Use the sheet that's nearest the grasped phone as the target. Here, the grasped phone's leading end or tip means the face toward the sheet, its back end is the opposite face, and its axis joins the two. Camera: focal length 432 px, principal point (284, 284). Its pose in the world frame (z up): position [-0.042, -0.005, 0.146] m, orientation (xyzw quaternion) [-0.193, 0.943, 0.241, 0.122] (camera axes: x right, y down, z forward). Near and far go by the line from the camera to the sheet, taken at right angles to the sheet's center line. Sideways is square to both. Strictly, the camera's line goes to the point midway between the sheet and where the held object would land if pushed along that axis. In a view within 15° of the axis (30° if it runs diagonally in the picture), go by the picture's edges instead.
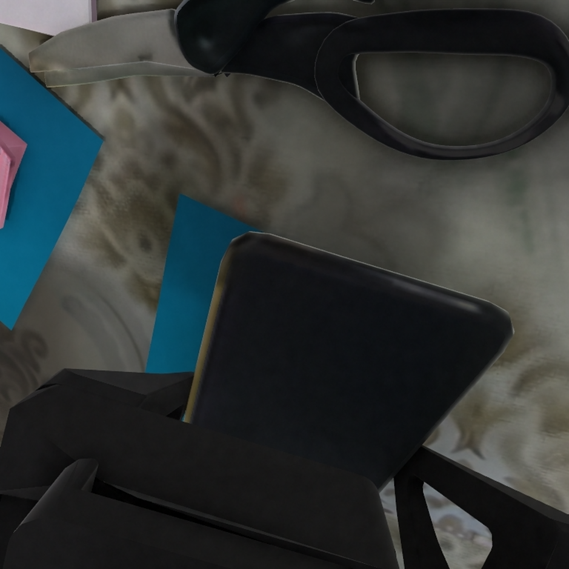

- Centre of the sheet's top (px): (241, 369)
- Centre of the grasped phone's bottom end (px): (293, 434)
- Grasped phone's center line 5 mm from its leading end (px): (291, 445)
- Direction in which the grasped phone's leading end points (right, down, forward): [0.14, -0.55, 0.82]
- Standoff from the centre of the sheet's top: 39.7 mm
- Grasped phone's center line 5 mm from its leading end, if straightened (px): (289, 443)
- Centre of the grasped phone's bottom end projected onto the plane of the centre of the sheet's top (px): (319, 374)
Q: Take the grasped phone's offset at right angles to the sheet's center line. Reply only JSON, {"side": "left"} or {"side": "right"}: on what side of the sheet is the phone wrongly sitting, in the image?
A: {"side": "right"}
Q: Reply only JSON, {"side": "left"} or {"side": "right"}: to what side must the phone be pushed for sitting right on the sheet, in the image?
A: {"side": "left"}
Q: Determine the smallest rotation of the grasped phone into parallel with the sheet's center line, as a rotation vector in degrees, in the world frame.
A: [4, 13, 0]
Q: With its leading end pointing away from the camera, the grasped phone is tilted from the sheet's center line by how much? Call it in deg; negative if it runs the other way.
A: -3
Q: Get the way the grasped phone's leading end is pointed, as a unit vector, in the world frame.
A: [0.22, -0.08, -0.97]
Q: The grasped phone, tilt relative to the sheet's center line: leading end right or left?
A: Left
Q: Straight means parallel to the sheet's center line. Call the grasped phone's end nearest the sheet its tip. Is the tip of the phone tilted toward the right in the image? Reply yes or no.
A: no
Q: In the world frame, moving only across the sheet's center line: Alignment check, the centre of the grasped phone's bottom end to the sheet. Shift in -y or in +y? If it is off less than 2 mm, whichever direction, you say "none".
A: +y
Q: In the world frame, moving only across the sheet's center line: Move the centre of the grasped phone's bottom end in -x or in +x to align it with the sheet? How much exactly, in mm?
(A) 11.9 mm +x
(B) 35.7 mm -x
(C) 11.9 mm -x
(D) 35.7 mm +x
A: D
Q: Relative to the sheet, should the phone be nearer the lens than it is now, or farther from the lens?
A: Farther
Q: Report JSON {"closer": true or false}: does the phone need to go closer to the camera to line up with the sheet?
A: {"closer": false}
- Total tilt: 13 degrees
